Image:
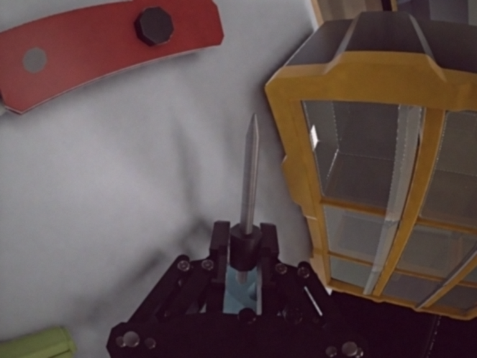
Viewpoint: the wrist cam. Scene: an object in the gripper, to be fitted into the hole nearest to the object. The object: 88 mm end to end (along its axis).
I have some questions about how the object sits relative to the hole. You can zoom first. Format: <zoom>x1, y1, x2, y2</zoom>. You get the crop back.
<zoom>180, 190, 320, 330</zoom>
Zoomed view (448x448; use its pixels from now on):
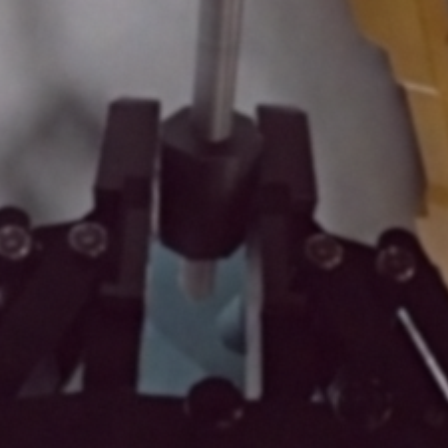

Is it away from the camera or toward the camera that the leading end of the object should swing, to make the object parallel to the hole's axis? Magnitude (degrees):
Toward, 1°

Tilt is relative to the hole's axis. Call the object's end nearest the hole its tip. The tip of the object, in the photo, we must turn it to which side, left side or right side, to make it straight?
right

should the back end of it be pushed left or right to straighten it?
left

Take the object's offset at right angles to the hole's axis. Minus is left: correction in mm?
12 mm

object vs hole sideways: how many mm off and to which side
12 mm, left

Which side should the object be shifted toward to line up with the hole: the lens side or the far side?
the far side

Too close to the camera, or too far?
Too close.
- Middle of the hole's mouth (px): (267, 323)
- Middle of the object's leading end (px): (196, 295)
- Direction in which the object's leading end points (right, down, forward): [-0.05, 0.93, 0.37]
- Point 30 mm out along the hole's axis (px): (262, 196)
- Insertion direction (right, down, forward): [0.08, 0.93, 0.35]
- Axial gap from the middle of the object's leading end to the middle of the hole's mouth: 10 mm
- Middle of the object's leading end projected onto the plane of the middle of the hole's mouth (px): (200, 335)
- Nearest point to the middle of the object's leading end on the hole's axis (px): (266, 283)
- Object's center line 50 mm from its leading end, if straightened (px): (167, 35)
